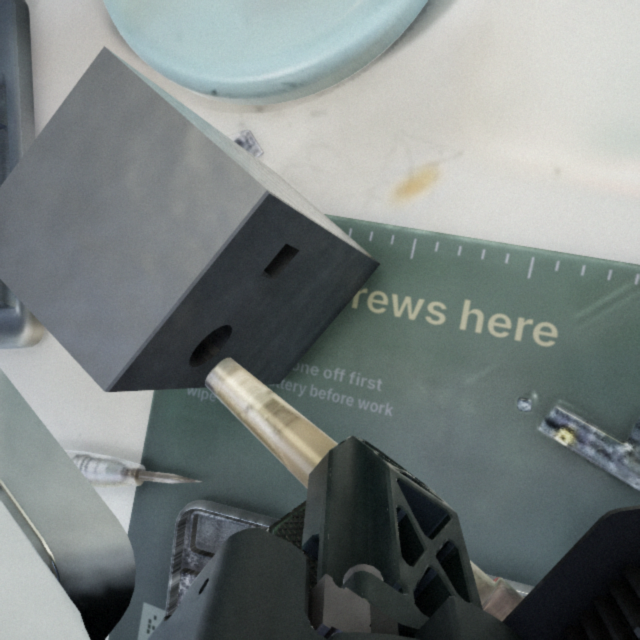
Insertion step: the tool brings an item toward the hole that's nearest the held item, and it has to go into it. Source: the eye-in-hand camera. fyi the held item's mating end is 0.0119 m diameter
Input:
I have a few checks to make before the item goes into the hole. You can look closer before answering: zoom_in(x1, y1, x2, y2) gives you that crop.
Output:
zoom_in(100, 280, 380, 560)
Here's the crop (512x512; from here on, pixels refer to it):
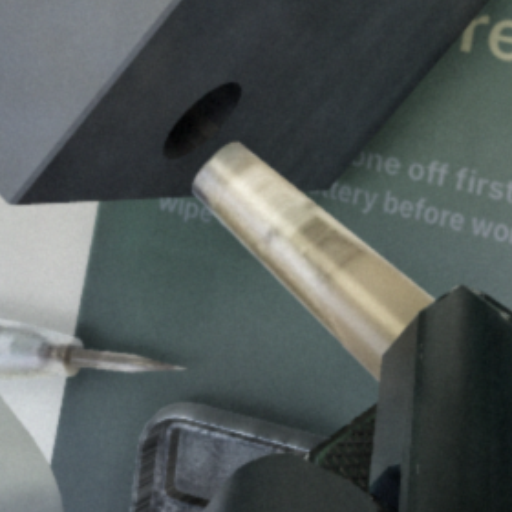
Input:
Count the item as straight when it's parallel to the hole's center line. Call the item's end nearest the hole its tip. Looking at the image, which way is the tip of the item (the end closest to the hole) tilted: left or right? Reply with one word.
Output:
left
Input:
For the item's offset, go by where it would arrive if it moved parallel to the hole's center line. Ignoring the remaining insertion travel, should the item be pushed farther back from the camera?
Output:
Yes.
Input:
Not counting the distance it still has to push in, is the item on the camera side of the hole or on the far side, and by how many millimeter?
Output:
On the camera side, 5 mm.
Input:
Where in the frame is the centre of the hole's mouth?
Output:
(202, 121)
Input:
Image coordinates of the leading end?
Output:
(214, 166)
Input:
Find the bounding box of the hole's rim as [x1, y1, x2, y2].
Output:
[163, 82, 241, 159]
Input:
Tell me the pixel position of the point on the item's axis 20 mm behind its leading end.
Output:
(325, 266)
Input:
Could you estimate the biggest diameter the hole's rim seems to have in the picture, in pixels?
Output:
104 px
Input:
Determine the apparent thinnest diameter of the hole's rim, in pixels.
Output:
36 px
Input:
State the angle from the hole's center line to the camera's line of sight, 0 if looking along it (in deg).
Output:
69.7°
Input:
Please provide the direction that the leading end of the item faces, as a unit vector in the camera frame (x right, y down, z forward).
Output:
[-0.74, -0.63, 0.23]
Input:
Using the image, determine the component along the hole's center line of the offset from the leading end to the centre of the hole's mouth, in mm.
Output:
8 mm
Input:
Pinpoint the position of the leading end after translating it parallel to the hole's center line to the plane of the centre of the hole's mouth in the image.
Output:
(176, 128)
